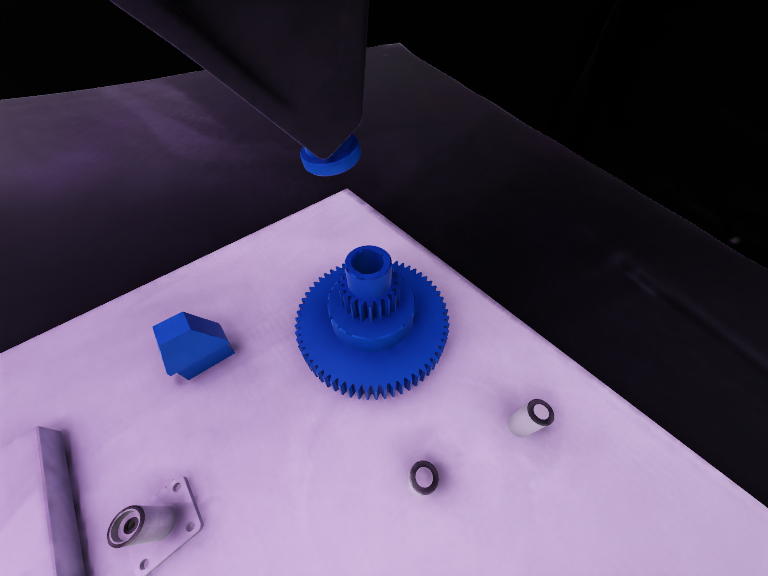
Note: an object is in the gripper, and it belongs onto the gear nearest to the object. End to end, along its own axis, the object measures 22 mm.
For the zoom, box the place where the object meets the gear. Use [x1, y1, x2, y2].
[270, 90, 460, 280]
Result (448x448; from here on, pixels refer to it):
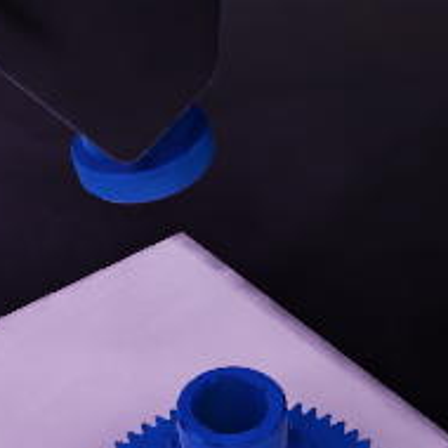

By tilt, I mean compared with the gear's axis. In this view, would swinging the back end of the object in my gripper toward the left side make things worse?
Yes

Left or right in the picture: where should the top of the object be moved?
Right

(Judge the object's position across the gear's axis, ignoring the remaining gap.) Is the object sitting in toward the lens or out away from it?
out

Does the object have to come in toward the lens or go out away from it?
in

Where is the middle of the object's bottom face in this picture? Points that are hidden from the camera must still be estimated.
(148, 163)

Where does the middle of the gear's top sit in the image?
(231, 403)

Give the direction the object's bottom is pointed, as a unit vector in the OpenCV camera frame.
[0.13, 0.56, 0.82]

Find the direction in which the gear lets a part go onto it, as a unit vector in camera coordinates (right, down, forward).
[0.00, 0.60, 0.80]

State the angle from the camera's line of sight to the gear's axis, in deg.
42 degrees

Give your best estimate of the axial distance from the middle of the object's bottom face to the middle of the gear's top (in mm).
31.1 mm

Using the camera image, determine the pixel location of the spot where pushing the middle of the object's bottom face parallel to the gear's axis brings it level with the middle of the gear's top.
(179, 372)

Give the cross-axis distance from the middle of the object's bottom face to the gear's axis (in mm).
9.5 mm
